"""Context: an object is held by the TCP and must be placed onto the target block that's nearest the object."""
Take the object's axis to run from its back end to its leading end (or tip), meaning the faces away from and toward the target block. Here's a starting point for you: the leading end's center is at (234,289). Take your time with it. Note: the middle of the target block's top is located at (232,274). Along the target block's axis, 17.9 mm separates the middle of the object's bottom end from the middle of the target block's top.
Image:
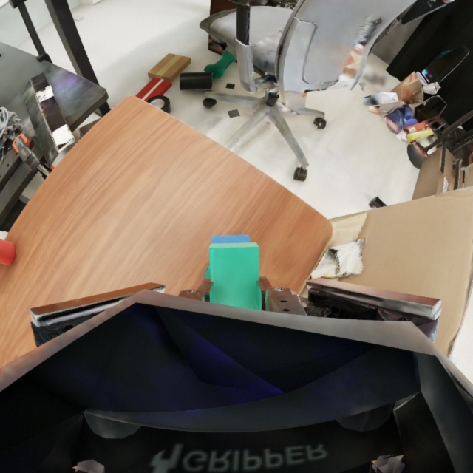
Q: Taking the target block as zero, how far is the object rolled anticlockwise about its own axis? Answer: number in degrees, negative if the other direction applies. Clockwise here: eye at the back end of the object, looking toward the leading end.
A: 0
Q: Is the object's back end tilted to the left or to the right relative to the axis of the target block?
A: left
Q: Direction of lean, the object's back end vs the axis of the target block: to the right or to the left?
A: left
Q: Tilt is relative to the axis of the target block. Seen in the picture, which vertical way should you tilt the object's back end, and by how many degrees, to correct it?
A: Up, 21°
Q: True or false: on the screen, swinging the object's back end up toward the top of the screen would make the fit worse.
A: False
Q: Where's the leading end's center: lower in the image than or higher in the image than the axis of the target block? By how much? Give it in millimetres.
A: 10.6 mm lower
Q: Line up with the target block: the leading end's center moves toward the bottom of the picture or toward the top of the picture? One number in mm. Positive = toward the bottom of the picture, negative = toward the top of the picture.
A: -10.6
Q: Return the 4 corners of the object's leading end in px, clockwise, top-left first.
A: (211,243), (256,242), (256,328), (215,329)
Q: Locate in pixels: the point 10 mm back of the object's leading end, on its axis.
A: (234,294)
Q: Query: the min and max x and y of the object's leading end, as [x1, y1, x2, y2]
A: [211, 242, 256, 329]
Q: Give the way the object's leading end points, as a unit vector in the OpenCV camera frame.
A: [-0.01, -0.14, 0.99]
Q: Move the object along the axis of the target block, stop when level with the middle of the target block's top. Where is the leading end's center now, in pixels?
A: (232,289)
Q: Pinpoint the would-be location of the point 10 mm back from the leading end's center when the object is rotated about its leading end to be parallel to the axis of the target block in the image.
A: (236,288)
